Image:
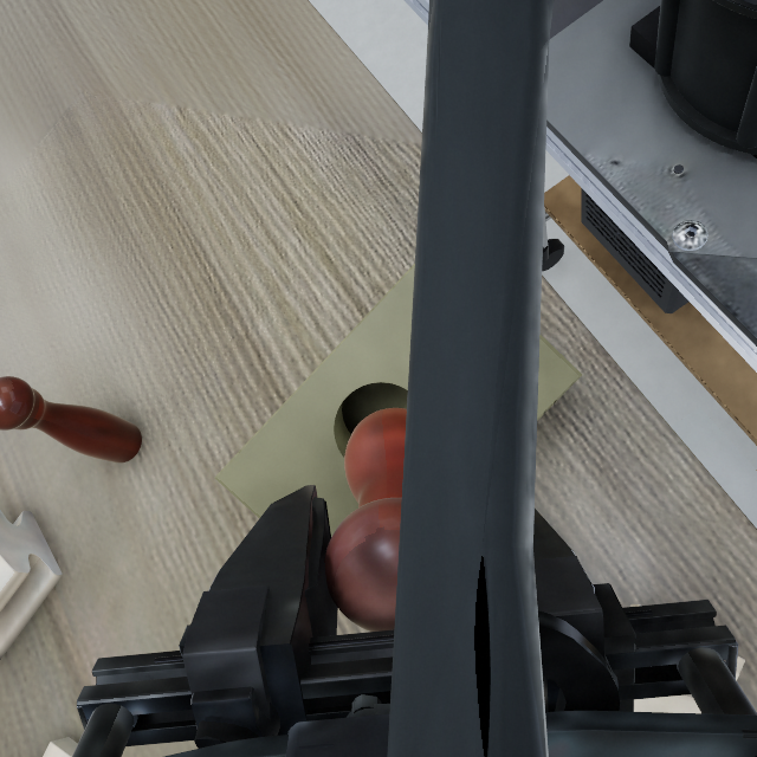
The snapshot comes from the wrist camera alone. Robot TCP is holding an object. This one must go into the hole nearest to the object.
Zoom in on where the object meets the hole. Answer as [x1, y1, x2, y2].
[240, 290, 560, 610]
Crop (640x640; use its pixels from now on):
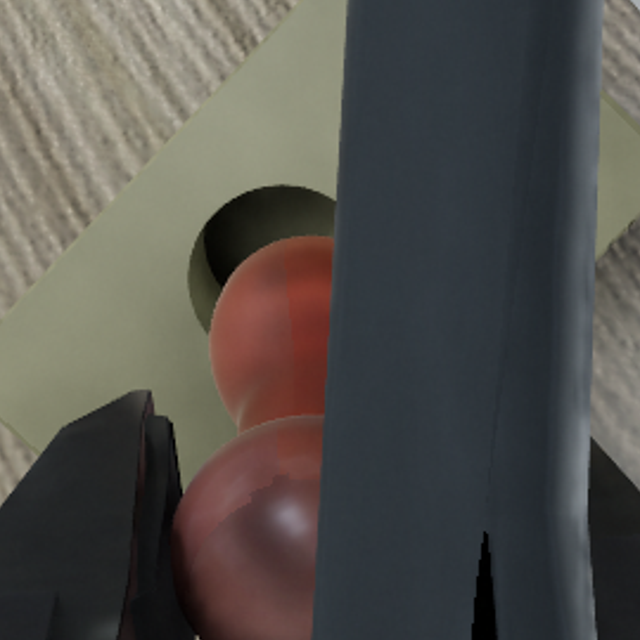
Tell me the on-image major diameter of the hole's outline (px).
190 px
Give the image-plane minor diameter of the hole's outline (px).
185 px
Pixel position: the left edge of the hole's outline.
(187,278)
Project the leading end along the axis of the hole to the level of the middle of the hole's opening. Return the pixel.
(310,290)
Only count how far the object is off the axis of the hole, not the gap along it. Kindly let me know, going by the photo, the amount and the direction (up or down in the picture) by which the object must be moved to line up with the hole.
Up, 1.6 mm
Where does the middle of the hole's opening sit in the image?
(282,278)
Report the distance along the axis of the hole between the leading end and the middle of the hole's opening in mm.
Can't tell exactly when looking along the axis: probably 15 to 36 mm. A side view would help.
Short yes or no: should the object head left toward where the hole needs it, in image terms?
Yes
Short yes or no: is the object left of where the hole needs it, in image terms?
No
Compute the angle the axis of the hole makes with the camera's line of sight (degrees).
11°
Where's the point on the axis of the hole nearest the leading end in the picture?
(281,306)
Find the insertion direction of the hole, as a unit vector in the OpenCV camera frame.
[0.01, -0.12, 0.99]
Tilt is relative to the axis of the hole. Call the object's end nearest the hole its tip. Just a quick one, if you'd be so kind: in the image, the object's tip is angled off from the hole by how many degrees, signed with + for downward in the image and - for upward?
-16°
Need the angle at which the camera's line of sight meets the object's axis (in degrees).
28°
